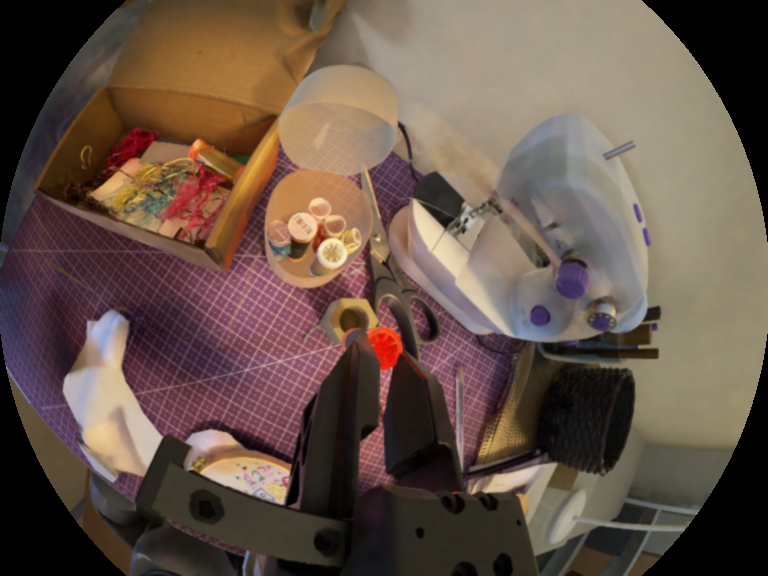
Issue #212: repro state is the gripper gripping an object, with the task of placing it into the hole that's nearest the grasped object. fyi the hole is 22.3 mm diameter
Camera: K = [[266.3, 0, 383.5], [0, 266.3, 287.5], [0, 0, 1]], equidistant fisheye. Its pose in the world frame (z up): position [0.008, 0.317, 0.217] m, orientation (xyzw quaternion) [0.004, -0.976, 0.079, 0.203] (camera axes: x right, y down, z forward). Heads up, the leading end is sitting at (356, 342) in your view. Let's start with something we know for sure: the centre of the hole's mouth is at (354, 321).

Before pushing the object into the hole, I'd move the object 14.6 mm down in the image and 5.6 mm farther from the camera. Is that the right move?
Not yet. That move goes the wrong way. Tilt the object's back end 6° farther from the camera, pivoting on its leading end. Move the object 14.6 mm up in the image and 5.6 mm farther from the camera. Then guide it straight in.
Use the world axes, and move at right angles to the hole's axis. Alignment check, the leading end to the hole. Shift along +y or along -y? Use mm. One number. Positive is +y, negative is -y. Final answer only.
-14.5
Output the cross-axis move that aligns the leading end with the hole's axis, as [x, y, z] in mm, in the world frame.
[-5.8, -14.5, 0.0]
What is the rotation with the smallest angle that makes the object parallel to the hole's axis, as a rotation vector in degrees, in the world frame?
[0, -6, 0]
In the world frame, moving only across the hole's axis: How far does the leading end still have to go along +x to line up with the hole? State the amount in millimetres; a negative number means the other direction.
-5.8
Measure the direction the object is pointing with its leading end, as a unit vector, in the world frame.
[-0.10, 0.00, -0.99]
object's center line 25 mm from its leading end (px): (365, 345)
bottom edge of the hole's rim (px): (354, 336)
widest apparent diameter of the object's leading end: 30 px
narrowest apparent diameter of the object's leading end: 29 px
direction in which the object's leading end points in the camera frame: [-0.30, 0.15, 0.94]
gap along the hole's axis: 21.8 mm
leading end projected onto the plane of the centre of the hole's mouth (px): (346, 341)
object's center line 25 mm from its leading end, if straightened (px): (370, 344)
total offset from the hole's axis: 15.6 mm
